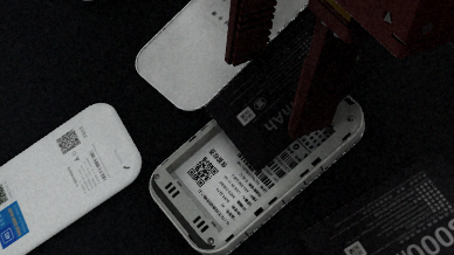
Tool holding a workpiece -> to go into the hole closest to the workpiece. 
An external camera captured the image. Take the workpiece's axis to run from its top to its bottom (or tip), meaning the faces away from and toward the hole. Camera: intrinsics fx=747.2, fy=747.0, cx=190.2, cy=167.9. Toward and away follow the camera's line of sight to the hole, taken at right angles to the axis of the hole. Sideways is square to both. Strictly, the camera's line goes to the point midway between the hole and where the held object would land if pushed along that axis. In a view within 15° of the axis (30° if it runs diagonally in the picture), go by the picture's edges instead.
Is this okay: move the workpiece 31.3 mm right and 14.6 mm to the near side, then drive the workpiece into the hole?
No. That move goes the wrong way. Tilt the workpiece's top 7° right, pivoting on its bottom. Roll it 5° counterclockwise, as seen from its top. Shift the workpiece 31.3 mm left and 14.6 mm to the near side. Then slide it straight in.

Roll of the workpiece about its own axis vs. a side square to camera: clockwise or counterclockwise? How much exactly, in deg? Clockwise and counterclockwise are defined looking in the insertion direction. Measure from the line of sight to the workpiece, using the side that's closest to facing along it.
Counterclockwise, 3°
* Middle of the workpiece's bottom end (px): (289, 92)
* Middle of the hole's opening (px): (249, 149)
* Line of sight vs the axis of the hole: 33°
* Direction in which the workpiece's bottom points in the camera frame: [0.46, 0.36, 0.81]
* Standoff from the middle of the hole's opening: 5.5 mm
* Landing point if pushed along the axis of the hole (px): (292, 97)
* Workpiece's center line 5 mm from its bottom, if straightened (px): (287, 86)
